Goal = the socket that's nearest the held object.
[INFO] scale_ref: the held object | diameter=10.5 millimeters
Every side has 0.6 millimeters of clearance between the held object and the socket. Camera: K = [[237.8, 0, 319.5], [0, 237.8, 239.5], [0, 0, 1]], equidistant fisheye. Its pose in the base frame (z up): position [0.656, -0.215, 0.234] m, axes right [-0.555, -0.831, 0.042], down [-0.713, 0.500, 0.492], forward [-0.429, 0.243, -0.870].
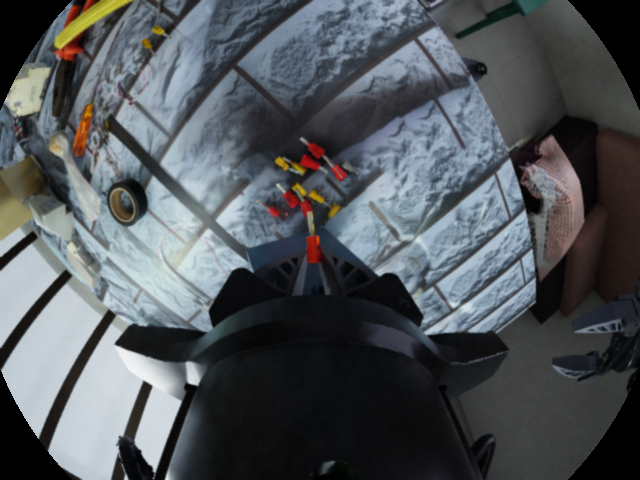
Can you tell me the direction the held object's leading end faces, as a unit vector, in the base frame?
[-0.80, 0.45, 0.40]
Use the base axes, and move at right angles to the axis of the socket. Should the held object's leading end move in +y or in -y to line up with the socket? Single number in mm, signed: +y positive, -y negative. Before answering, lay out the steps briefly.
Move right ≈ 0.0 mm, along [-0.49, -0.87, -0.04]
Move away from the camera ≈ 2.8 mm, along [0.02, 0.03, -1.00]
y: 0.0 × -0.87 + 2.8 × 0.03 = 0.1 mm
Answer: 0.1
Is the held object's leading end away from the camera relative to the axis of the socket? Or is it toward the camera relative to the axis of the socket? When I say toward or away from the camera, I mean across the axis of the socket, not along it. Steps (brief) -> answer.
Leading end at [315, 261], socket at [318, 290]
Gap along the axis ≈ 28.2 mm
Pushed straight in, it lands at [318, 293]
Its miss has a component of 2.6 px toward the camera
Scale that way ≈ 0.91 px/mm
Offset = 2.6 / 0.91 = 2.9 mm
Answer: Toward
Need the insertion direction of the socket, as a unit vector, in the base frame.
[-0.87, 0.49, 0.00]
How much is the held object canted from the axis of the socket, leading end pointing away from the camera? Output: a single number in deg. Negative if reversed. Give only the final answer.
-24
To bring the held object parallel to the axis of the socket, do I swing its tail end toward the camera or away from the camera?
Toward
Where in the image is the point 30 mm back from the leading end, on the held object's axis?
[310, 215]
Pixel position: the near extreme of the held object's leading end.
[315, 262]
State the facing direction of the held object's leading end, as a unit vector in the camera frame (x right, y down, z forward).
[0.09, 0.99, 0.10]
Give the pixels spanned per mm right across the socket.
1.4
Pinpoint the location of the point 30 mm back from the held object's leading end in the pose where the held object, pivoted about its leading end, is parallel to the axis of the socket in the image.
[310, 219]
